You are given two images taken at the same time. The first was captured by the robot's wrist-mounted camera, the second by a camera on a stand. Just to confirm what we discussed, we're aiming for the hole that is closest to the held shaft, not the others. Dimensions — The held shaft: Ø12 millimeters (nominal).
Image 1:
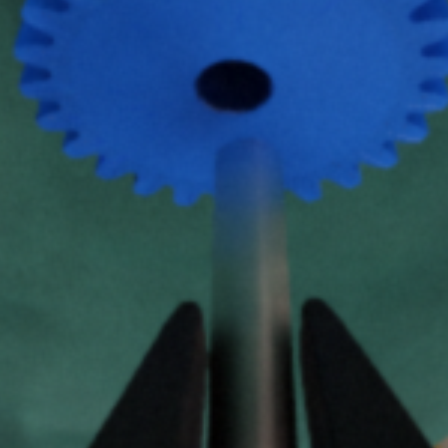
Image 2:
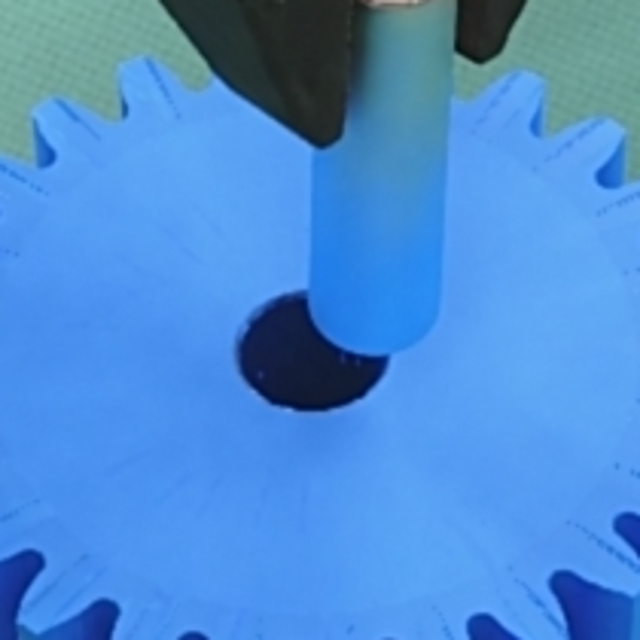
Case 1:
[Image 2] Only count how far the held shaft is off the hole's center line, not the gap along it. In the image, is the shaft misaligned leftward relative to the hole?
No
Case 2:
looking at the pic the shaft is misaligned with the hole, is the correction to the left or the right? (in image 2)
to the left
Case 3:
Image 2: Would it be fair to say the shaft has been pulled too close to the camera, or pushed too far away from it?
pulled
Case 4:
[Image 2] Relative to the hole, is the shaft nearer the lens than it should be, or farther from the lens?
Nearer
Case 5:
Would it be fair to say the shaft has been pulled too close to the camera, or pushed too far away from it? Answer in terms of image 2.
pulled
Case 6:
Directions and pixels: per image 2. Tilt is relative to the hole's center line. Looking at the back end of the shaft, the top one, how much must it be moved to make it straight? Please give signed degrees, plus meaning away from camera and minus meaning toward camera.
+3°
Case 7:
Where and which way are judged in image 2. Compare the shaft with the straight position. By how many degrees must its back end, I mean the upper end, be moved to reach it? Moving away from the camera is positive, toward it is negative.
+3°
